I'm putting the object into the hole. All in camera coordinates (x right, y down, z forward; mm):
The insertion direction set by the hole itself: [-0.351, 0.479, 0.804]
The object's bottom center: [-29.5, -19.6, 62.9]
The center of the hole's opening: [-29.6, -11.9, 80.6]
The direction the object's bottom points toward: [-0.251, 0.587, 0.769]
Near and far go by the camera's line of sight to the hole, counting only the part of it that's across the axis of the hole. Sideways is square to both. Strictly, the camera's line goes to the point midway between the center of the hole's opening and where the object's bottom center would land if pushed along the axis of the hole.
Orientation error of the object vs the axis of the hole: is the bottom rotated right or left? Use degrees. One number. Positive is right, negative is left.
5

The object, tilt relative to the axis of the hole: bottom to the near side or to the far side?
Near side

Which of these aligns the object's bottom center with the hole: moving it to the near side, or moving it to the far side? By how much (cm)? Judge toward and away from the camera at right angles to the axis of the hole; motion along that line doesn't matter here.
Far side, 0.12 cm

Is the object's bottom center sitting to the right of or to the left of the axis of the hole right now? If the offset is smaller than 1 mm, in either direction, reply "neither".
Left
